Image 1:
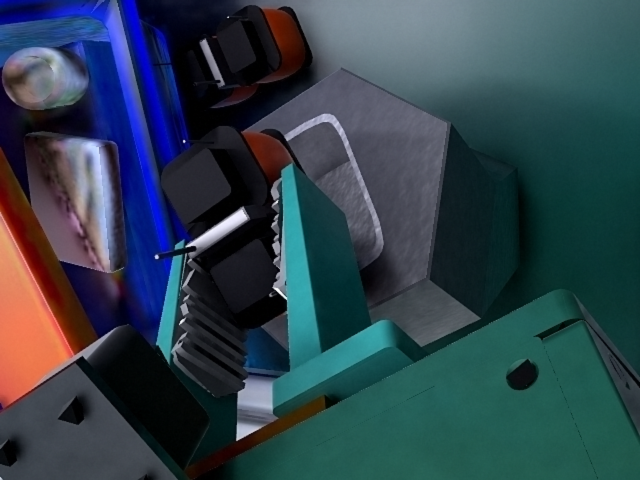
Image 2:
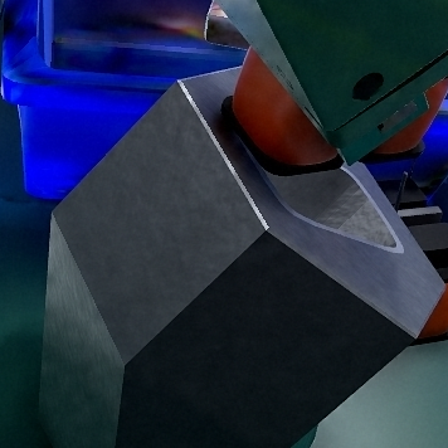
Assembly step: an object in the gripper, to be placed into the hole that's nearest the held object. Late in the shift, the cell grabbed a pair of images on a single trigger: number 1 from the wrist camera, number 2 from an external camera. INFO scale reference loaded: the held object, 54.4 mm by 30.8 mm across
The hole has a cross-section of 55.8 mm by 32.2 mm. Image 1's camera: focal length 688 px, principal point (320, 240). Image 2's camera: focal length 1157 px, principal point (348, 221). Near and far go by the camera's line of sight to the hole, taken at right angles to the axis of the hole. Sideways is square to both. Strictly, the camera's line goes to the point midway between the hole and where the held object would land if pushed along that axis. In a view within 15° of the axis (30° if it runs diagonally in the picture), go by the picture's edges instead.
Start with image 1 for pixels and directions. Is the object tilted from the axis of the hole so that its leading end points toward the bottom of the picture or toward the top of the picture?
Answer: Up
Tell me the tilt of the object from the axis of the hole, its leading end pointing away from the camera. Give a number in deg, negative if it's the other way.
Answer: 21
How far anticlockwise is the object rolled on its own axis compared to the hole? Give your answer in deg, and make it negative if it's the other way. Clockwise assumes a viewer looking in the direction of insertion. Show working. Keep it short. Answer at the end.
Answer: Across its leading end, its midline runs from (241, 147) to (323, 292)
Matched to the hole, that would run from (242, 146) to (321, 293)
So it's rolled about 1° anticlockwise
Answer: 1
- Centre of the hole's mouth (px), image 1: (315, 200)
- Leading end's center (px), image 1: (281, 219)
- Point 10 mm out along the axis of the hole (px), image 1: (299, 189)
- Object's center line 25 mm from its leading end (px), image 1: (244, 226)
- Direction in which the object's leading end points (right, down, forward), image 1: [0.37, -0.11, 0.92]
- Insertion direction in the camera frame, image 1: [0.49, 0.32, 0.81]
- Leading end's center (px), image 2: (324, 130)
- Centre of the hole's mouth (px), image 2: (323, 190)
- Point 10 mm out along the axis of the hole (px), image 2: (349, 165)
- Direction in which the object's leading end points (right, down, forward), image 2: [-0.35, 0.72, 0.60]
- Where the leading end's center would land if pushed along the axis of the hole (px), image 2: (292, 161)
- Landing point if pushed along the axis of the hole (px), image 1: (301, 232)
